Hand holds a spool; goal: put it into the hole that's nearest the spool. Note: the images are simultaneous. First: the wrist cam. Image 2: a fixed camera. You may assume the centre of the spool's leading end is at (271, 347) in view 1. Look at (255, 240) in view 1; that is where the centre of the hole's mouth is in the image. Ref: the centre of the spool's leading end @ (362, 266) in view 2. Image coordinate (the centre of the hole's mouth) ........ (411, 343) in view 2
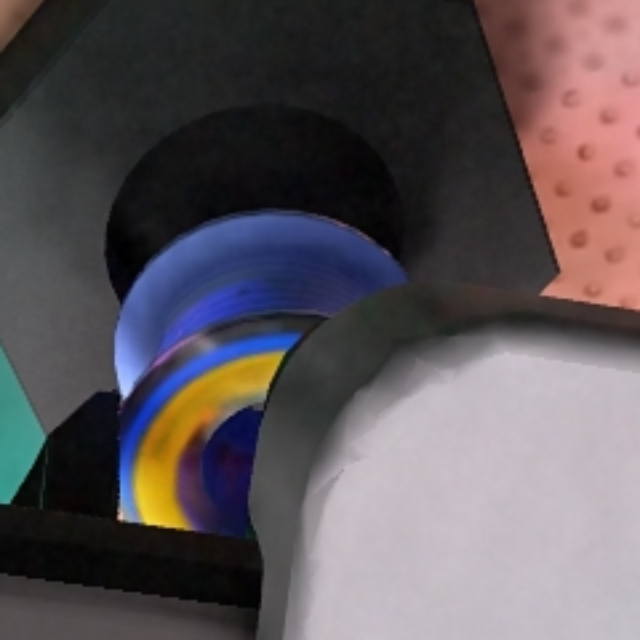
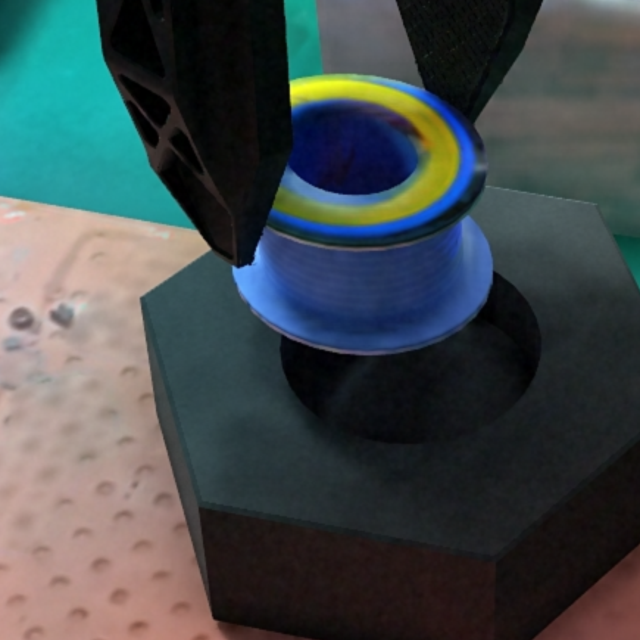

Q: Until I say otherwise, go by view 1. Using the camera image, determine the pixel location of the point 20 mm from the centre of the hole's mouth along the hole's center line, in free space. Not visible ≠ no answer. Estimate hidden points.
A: (276, 318)
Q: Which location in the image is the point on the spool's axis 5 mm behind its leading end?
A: (272, 368)
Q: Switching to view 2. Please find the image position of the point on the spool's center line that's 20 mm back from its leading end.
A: (369, 167)
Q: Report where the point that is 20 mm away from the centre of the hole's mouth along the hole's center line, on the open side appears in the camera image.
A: (409, 257)
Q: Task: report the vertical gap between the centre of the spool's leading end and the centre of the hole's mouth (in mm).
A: 13.3 mm
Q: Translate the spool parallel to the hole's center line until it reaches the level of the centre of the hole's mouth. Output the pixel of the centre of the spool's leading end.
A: (365, 322)
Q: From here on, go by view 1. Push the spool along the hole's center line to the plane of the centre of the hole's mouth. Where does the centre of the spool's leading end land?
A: (257, 294)
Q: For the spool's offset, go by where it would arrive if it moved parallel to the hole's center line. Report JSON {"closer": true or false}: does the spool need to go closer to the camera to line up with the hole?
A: {"closer": true}
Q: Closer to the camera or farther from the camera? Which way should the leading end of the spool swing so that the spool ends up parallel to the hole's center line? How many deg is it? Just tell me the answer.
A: closer, 2°
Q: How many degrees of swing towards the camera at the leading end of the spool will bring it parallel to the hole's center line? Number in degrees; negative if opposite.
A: 2
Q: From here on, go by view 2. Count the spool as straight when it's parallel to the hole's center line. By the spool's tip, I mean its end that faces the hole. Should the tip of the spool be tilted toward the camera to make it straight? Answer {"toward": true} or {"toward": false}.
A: {"toward": false}
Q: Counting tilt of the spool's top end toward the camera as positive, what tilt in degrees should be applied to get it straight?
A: 5°
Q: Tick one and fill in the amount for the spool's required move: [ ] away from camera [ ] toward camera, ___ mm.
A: Toward camera, 5.0 mm
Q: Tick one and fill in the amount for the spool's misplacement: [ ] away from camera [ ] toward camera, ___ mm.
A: Away from camera, 5.0 mm
